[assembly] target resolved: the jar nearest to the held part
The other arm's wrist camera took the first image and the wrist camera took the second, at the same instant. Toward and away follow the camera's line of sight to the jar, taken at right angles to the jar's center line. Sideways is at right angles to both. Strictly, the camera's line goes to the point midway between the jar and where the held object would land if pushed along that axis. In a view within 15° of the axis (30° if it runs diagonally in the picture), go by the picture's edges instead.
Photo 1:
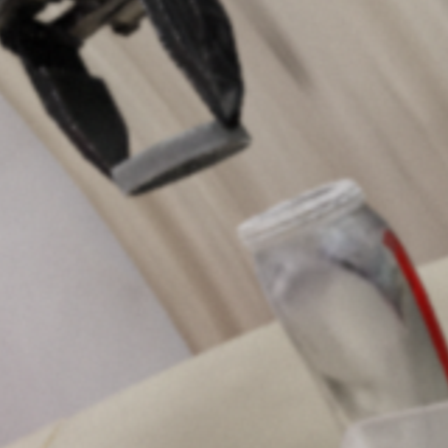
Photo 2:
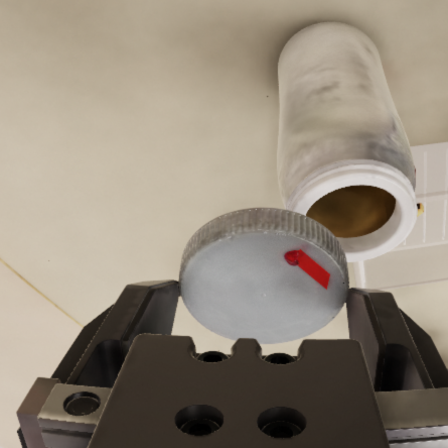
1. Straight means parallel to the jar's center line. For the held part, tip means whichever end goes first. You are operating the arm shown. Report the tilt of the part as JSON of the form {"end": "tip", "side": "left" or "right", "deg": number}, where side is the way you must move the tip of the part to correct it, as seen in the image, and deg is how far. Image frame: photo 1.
{"end": "tip", "side": "right", "deg": 3}

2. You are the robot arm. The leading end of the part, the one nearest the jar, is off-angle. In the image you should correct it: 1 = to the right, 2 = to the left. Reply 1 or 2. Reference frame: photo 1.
1

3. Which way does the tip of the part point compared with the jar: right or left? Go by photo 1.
Left

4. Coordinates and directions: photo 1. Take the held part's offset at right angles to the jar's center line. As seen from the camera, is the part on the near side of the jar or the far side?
far

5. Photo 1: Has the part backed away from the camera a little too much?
Yes

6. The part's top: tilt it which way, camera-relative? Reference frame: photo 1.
Toward the camera.

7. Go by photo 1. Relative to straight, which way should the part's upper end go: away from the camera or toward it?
Its upper end should go toward the camera.

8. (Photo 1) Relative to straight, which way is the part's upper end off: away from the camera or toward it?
Its upper end is off away from the camera.

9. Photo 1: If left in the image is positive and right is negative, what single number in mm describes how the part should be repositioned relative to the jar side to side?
-25 mm
